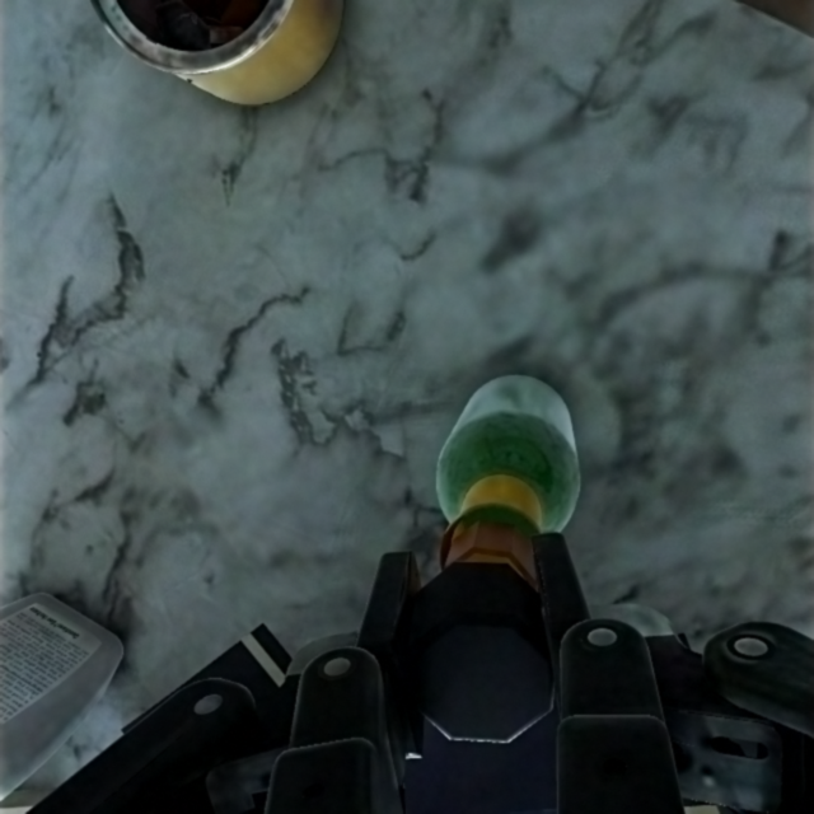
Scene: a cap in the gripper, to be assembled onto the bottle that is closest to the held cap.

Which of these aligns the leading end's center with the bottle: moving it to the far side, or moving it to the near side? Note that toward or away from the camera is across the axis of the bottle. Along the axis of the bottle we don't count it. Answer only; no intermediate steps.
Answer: Far side

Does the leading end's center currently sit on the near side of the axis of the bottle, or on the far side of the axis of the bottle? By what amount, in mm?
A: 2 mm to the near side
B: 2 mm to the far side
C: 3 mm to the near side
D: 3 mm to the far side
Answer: C

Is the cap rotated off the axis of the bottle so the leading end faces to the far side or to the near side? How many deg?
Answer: 3.5° to the near side

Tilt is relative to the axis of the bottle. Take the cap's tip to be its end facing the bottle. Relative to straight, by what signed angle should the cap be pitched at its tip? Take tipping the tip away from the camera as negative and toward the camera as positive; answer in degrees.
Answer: -3.5°

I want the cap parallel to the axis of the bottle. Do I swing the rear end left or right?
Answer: Left

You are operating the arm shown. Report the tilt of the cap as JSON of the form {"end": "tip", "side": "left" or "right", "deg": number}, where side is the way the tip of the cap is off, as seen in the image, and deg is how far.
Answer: {"end": "tip", "side": "left", "deg": 6.7}

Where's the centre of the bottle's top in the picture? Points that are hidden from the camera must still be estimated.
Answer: (487, 592)

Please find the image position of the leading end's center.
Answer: (478, 615)

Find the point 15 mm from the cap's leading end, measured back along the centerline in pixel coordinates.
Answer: (480, 660)

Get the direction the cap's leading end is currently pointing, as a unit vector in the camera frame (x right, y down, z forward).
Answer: [0.07, -0.26, 0.96]

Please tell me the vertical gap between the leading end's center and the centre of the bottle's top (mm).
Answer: 18

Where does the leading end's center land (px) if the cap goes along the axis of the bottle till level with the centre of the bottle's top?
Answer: (485, 578)

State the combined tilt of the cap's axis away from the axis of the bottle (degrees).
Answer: 7.5
